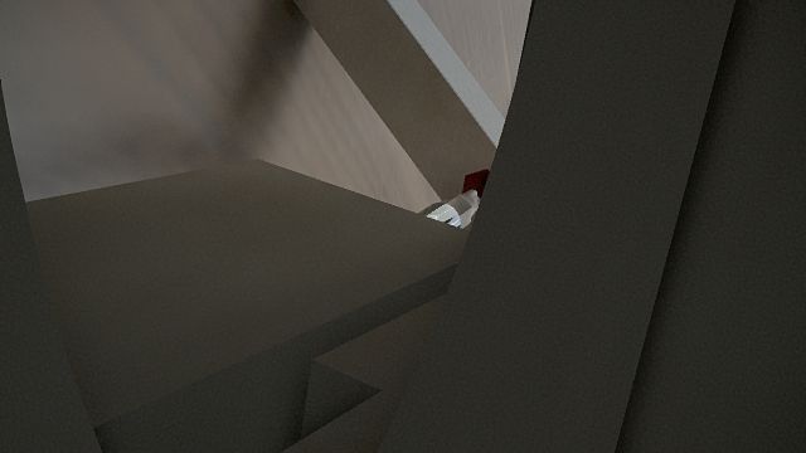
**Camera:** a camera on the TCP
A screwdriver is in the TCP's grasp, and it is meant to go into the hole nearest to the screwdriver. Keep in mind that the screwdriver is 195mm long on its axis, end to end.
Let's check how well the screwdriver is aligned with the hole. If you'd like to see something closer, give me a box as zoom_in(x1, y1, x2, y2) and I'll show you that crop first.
zoom_in(440, 100, 570, 230)
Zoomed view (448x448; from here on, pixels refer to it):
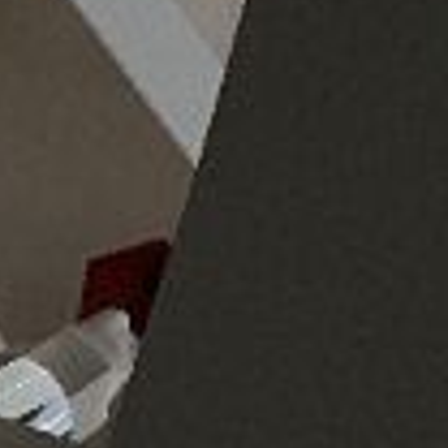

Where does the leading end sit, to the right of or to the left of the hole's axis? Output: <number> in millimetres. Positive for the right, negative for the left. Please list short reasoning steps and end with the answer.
Leading end at [123, 336], hole at [147, 315]
Gap along the axis ≈ 11.3 mm
Pushed straight in, it lands at [167, 302]
Its miss has a component of 18.9 px to the right
Scale that way ≈ 13.78 px/mm
Offset = 18.9 / 13.78 = 1.4 mm
Answer: 1.4

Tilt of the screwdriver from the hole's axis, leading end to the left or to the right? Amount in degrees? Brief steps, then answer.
Leading end at [123, 336]
10 mm back along its center line: [78, 369]
If it were straight, that would be at [80, 370]
The difference has a component of 1.4 px to the left
At about 15.03 px/mm, that's 1.4 / 15.03 = 0.1 mm
Its back end leans asin(0.1 / 10) = 1° that way, so its leading end points to the right
Answer: Right, 1°

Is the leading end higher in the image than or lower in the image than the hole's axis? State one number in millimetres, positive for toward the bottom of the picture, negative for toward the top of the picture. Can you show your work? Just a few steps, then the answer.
Leading end at [123, 336], hole at [147, 315]
Gap along the axis ≈ 11.3 mm
Pushed straight in, it lands at [167, 302]
Its miss has a component of 14.6 px toward the top of the picture
Scale that way ≈ 13.84 px/mm
Offset = 14.6 / 13.84 = 1.1 mm
Answer: -1.1
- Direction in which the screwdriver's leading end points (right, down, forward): [0.36, -0.24, 0.90]
